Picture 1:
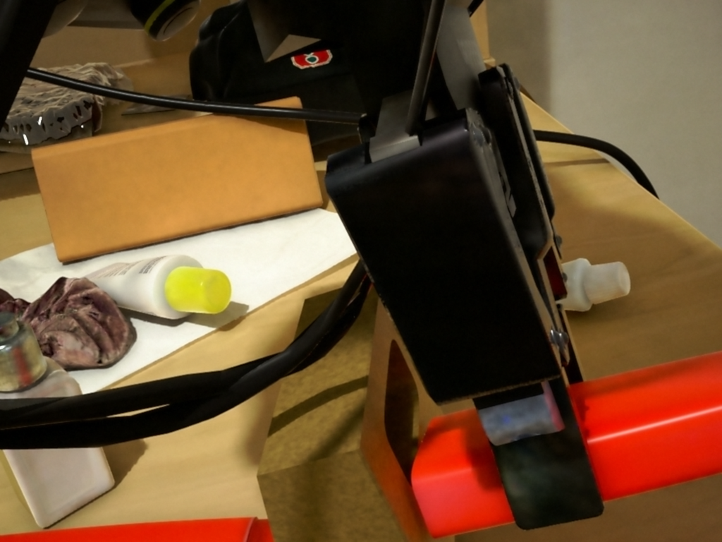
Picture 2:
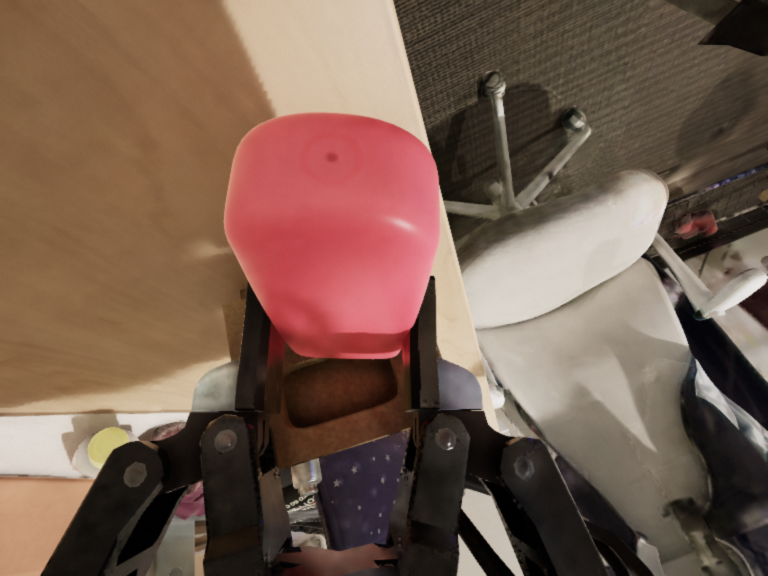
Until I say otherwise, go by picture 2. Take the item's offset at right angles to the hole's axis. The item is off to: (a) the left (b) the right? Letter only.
b

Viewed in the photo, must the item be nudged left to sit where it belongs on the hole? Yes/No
Yes

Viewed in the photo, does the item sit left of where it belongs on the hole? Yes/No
No

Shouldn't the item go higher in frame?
No

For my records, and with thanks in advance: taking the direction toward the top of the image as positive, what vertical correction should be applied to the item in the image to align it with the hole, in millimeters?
-19.5 mm

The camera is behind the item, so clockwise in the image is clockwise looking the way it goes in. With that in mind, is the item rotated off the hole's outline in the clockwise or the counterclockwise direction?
It's rotated off in the clockwise direction.

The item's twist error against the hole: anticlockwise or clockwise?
The twist error is clockwise.

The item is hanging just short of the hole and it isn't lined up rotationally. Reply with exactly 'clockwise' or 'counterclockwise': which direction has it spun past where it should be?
clockwise

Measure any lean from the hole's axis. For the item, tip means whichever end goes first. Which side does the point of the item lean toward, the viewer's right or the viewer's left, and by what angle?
The viewer's left, 3°

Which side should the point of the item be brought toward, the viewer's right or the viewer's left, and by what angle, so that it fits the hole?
The viewer's right, 3°

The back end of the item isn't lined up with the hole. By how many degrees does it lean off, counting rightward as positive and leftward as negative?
+3°
